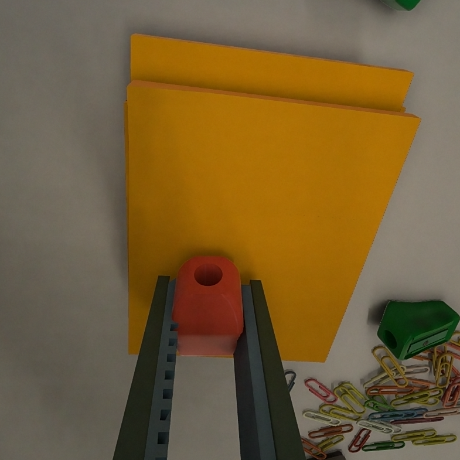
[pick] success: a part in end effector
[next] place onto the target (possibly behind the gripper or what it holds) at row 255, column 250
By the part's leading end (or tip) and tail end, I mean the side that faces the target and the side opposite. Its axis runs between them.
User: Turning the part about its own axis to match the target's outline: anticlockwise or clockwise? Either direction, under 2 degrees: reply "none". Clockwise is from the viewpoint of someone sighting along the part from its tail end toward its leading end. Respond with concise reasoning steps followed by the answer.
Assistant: Across its leading end, its midline runs from (178, 294) to (238, 294)
Matched to the target, that would run from (178, 293) to (238, 296)
So it's rolled about 6° anticlockwise
Final answer: Clockwise
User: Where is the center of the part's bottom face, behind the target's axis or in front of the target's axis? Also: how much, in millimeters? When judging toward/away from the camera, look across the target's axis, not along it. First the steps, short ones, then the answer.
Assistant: Leading end at (208, 294), target at (250, 255)
Gap along the axis ≈ 3.6 mm
Pushed straight on, it lands at (208, 286)
Its miss has a component of 28.1 px away from the viewer
Scale that way ≈ 2.33 px/mm
Offset = 28.1 / 2.33 = 12.1 mm
Final answer: Behind, 12.1 mm
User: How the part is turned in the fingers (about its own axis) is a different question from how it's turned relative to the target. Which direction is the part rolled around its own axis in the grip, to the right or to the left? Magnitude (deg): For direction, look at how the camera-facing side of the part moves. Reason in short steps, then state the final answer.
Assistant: Across its leading end, its midline runs from (178, 294) to (238, 294)
Square in the fingers, that would run from (178, 293) to (238, 296)
So it's rolled about 5° to the left
Final answer: Left, 5 degrees
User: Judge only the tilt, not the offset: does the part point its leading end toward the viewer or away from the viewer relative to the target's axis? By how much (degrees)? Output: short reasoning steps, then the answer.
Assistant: If it were straight, the part would be seen about 47° from end-on
It's seen about 52° from end-on
Its tail end leans 52 - 47 = 5° away from the viewer, so its leading end points toward the viewer
Final answer: Toward, 5 degrees
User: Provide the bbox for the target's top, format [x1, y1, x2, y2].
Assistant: [128, 90, 412, 361]
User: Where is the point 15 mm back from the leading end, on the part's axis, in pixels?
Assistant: (207, 339)
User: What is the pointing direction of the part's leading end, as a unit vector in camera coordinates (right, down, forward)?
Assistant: [-0.03, -0.50, 0.86]
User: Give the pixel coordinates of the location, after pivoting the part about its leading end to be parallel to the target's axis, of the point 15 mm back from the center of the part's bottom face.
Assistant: (207, 336)
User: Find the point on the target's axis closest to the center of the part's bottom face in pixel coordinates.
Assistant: (251, 263)
